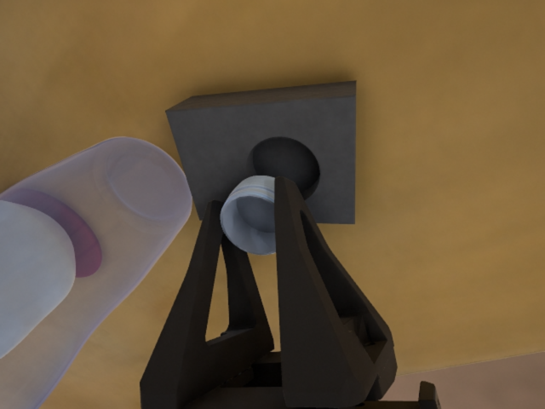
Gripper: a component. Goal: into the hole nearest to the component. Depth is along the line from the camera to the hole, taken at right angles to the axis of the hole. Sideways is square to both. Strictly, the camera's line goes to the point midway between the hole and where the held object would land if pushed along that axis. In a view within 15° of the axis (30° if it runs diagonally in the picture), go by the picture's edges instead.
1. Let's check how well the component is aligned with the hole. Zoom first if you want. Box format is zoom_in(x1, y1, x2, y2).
zoom_in(150, 60, 370, 280)
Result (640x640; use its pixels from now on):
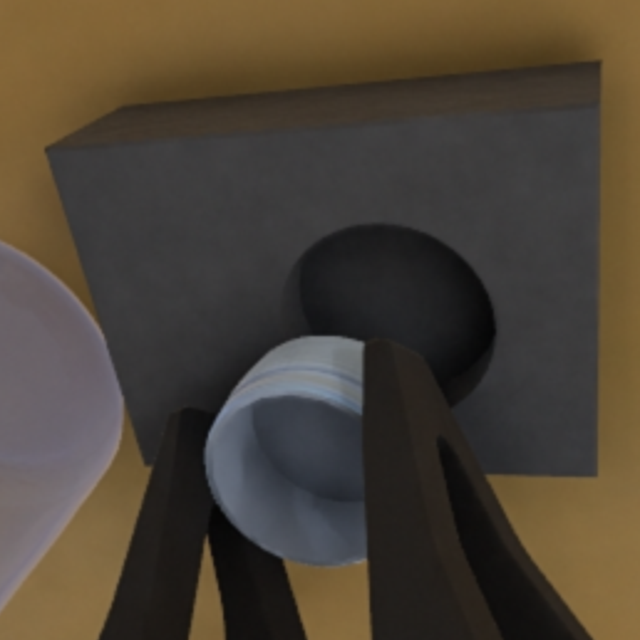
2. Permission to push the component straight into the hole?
No. Tilt the component's back end 3° to the right and 2° away from the viewer, pivoting on its leading end. Move the component 0.5 mm to the right and 18.2 mm toward the viewer. Then guide it straight in.
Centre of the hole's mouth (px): [385, 328]
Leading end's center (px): [338, 422]
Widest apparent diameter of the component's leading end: 197 px
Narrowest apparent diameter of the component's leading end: 163 px
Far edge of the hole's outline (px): [347, 410]
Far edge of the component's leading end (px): [306, 492]
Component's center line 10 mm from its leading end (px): [320, 453]
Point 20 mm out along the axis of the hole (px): [355, 394]
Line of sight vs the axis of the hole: 29°
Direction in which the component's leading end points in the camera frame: [0.26, -0.48, 0.84]
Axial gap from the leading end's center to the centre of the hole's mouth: 2.7 mm
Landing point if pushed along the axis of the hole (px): [342, 413]
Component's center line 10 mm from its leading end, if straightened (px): [323, 456]
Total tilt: 4°
